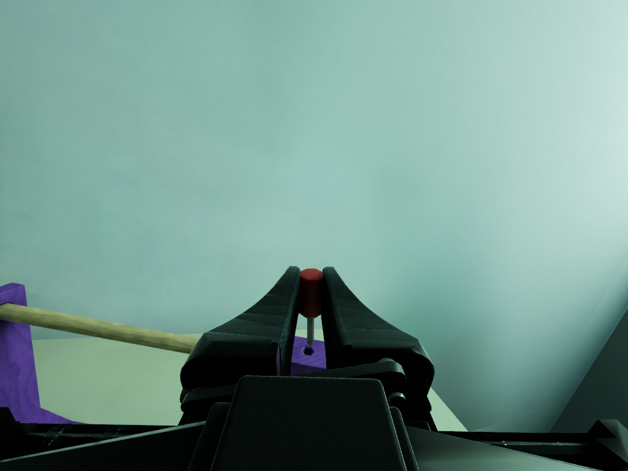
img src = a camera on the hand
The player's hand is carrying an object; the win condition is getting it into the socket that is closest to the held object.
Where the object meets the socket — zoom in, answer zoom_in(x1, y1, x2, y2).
zoom_in(280, 280, 380, 380)
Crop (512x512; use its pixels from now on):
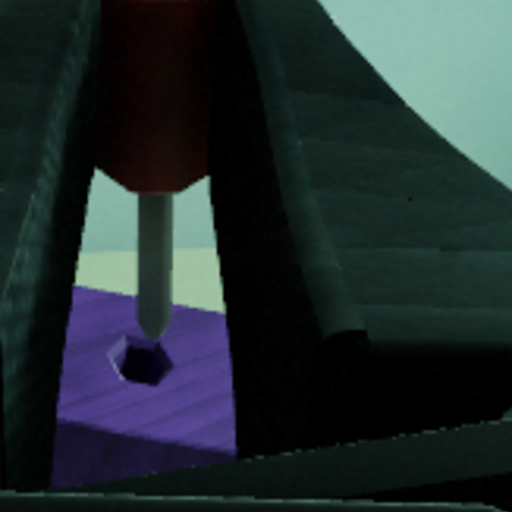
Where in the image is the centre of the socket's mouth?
(140, 359)
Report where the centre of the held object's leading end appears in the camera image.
(153, 333)
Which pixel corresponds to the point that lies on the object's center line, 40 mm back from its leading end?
(157, 32)
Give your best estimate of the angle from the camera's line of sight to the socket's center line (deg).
48.9°
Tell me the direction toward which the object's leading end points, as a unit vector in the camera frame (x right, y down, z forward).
[-0.02, 0.95, 0.32]
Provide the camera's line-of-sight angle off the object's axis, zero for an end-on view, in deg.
45.2°
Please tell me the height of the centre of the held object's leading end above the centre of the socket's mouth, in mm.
6.1 mm
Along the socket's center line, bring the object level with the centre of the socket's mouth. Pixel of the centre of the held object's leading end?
(143, 376)
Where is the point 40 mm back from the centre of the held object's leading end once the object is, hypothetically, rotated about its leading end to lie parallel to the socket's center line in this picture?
(228, 26)
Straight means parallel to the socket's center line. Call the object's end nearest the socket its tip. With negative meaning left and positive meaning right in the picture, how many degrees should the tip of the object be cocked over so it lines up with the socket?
-10.1°
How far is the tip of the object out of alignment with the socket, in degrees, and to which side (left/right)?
10.1 degrees, right
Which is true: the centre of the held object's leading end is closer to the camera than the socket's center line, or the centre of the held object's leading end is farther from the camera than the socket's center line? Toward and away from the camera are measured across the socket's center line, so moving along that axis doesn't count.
closer
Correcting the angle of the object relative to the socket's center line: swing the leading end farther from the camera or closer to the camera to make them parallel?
closer
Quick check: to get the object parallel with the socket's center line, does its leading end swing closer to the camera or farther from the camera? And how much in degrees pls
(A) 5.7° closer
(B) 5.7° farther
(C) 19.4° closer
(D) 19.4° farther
A
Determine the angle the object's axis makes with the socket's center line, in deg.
11.5°
